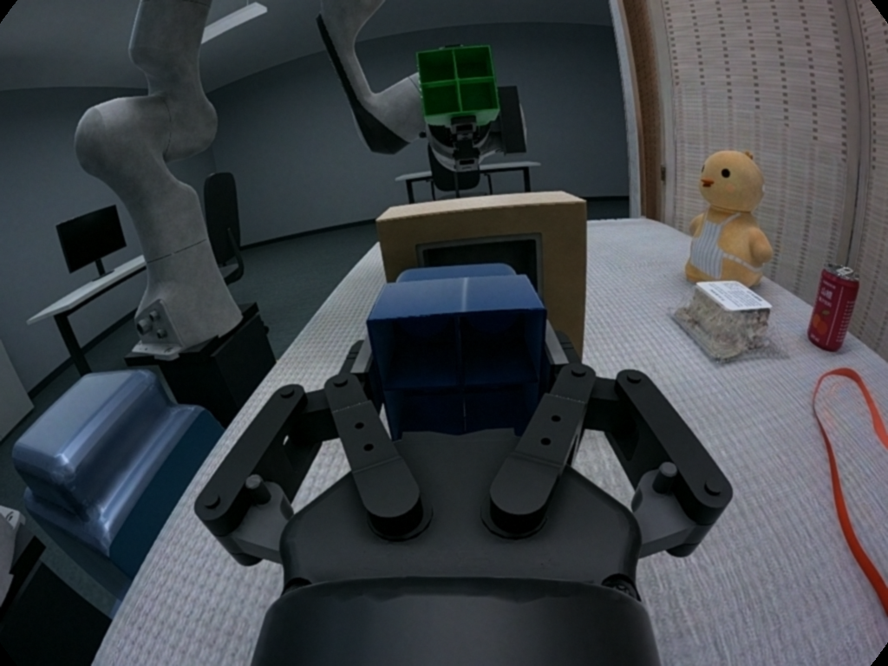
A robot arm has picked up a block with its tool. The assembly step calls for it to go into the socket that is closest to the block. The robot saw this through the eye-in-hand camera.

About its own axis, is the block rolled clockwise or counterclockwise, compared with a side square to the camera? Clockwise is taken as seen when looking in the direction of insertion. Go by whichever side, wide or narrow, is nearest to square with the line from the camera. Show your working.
Across its leading end, its midline runs from x=401, y=324 to x=516, y=317
Square to the camera, that would run from x=401, y=321 to x=516, y=319
So it's rolled about 3° counterclockwise
Final answer: Counterclockwise
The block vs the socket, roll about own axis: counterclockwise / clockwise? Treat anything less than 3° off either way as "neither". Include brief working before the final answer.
Across its leading end, its midline runs from x=401, y=324 to x=516, y=317
Matched to the socket, that would run from x=402, y=326 to x=516, y=315
So it's rolled about 2° clockwise
Final answer: neither
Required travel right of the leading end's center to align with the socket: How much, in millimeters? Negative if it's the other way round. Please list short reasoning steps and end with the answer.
Leading end at x=459, y=320, socket at x=484, y=296
Gap along the axis ≈ 28.2 mm
Pushed straight in, it lands at x=458, y=300
Its miss has a component of 25.5 px left
Scale that way ≈ 1.71 px/mm
Offset = 25.5 / 1.71 = 14.9 mm
Final answer: 14.9
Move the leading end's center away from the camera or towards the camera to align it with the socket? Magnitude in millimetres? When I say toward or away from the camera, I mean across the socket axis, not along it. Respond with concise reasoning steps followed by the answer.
Leading end at x=459, y=320, socket at x=484, y=296
Gap along the axis ≈ 28.2 mm
Pushed straight in, it lands at x=458, y=300
Its miss has a component of 0.7 px away from the camera
Scale that way ≈ 1.58 px/mm
Offset = 0.7 / 1.58 = 0.4 mm
Final answer: Towards, 0.4 mm
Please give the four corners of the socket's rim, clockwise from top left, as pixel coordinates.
x=422, y=249, x=535, y=238, x=538, y=339, x=436, y=349
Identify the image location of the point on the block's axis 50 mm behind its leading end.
x=460, y=375
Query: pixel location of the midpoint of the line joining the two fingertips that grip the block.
x=459, y=343
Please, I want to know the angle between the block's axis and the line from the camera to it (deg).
26°
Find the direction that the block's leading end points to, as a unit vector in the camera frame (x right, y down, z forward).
[0.03, -0.47, 0.88]
